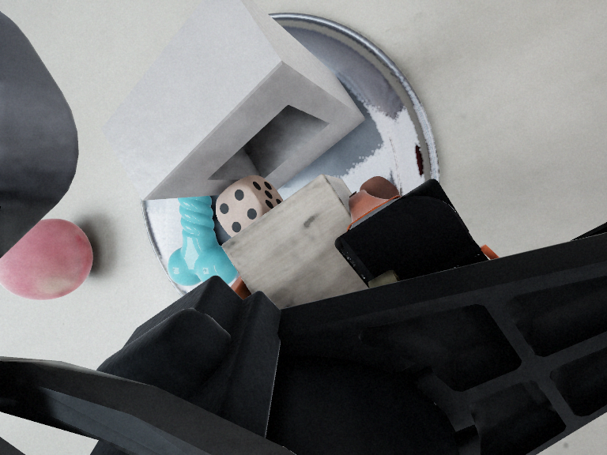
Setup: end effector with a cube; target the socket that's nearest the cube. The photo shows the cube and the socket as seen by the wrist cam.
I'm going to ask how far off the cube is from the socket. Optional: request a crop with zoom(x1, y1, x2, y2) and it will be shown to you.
zoom(30, 40, 380, 390)
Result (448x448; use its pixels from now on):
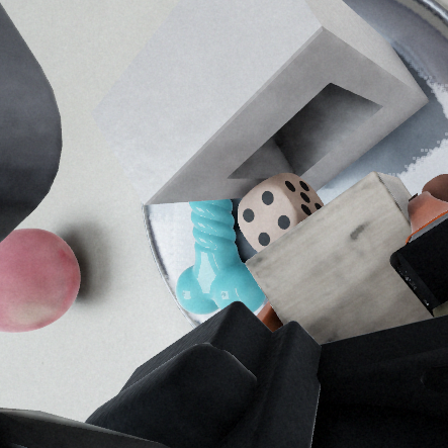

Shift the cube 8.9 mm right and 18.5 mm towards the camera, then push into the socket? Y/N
No. That move goes the wrong way. Swing the cube's rear end 3.1 deg towards the camera, pivoting on its leading end. Twist it 8.5 deg counterclockwise, as seen from its rear end. Shift the cube 8.9 mm right and 18.5 mm away from the camera. Then slide it straight in.

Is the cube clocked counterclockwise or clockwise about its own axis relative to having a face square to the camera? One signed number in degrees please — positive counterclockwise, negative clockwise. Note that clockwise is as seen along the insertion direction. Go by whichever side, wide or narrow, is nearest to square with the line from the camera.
15.5

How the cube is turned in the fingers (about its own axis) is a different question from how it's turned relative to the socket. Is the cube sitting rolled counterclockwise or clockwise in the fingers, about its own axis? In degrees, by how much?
Clockwise, 2.3 deg

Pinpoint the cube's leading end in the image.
(330, 214)

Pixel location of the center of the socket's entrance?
(311, 139)

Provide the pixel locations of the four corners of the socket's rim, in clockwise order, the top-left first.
(225, 178), (330, 82), (383, 106), (298, 178)

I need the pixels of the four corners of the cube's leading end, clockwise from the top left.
(242, 262), (374, 169), (399, 176), (301, 245)

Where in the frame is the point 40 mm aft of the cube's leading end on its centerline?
(395, 315)

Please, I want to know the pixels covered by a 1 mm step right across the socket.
2.6

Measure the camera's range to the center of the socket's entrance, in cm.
17.4 cm

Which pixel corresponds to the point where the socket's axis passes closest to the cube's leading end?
(355, 208)

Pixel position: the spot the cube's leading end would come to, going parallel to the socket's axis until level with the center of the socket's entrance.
(280, 137)
